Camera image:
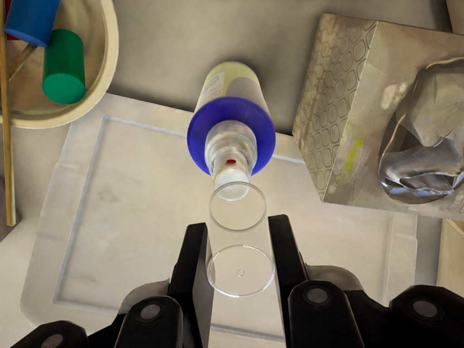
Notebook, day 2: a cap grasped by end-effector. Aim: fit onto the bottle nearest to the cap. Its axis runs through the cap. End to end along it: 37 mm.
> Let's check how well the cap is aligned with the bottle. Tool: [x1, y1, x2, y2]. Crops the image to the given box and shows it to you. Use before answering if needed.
[110, 140, 290, 320]
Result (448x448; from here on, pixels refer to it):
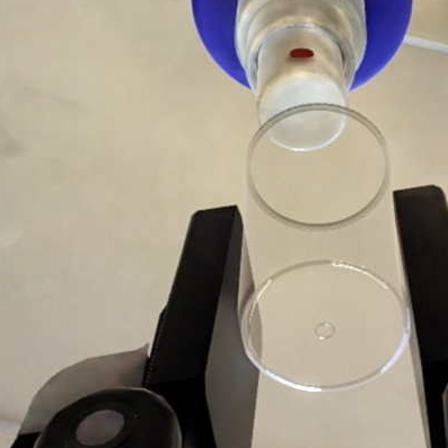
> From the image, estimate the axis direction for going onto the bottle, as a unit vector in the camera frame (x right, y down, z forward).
[0.00, -0.44, 0.90]
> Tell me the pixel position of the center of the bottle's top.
[302, 112]
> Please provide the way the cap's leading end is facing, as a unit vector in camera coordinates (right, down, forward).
[-0.01, -0.44, 0.90]
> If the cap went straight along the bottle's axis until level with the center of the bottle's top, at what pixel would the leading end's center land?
[316, 122]
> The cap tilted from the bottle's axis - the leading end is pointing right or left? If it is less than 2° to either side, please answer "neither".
neither
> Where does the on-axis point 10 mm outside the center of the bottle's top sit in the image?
[302, 141]
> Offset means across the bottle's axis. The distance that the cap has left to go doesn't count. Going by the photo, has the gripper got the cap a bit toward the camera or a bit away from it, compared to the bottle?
A bit away from the camera, 1.9 mm.
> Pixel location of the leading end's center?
[317, 167]
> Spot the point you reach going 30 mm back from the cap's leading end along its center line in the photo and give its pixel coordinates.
[323, 292]
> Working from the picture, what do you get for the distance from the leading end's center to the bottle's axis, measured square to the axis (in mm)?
3.1 mm
